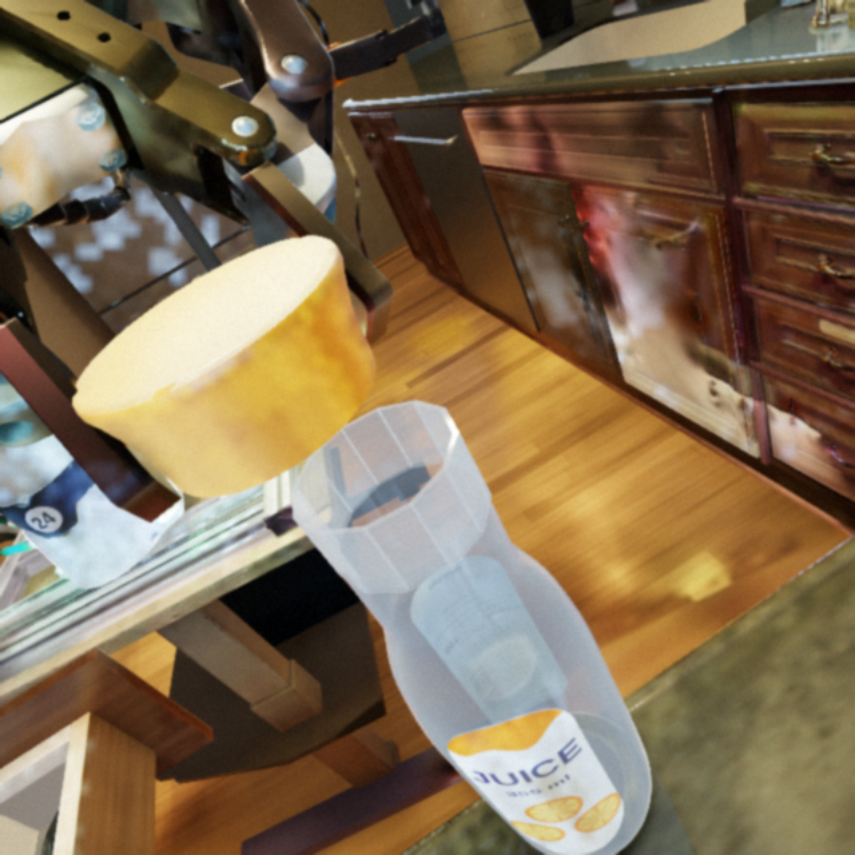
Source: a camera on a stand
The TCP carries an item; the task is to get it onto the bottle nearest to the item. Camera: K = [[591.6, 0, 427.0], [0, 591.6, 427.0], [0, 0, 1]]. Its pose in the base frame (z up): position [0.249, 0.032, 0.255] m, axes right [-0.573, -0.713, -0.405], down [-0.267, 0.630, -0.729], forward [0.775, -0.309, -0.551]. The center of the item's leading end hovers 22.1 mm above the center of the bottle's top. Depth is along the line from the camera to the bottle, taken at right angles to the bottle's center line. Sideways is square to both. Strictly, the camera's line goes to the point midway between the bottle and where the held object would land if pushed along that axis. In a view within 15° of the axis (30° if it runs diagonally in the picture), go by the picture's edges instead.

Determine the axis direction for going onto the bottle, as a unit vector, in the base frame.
[0.00, 0.00, -1.00]
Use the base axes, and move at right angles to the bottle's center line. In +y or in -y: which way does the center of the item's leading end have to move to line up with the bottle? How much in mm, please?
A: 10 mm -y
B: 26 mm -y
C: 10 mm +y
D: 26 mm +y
A
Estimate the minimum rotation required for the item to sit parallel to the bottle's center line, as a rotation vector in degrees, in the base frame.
[0, 0, 0]
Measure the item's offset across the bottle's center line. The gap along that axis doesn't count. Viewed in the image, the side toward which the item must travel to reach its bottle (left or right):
Right
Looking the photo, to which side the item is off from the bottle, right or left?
Left
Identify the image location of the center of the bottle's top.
(371, 460)
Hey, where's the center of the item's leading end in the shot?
(274, 412)
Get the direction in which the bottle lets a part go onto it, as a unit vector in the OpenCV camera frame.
[0.41, 0.73, 0.55]
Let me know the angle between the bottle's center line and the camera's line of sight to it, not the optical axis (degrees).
57
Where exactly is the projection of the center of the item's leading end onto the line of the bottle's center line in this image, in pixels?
(320, 383)
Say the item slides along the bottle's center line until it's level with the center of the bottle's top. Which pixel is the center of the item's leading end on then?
(330, 487)
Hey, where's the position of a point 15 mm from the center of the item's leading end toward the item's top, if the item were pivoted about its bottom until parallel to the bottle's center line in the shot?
(230, 351)
